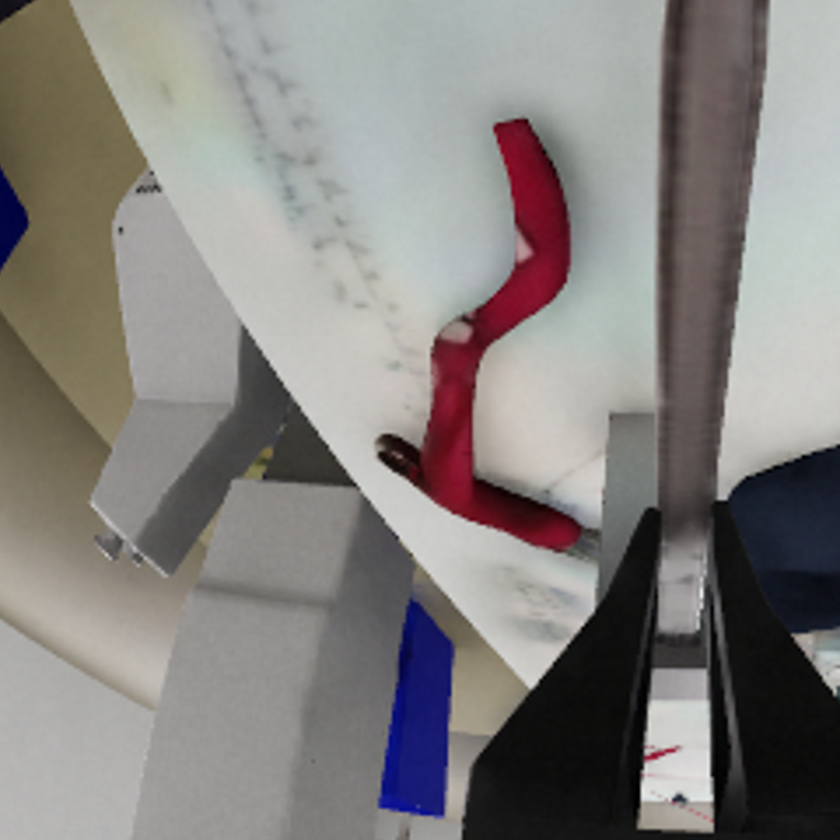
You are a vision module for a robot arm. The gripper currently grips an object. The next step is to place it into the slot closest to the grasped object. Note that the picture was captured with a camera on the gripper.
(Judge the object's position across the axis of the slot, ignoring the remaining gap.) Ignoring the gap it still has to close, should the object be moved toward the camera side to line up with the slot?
Yes
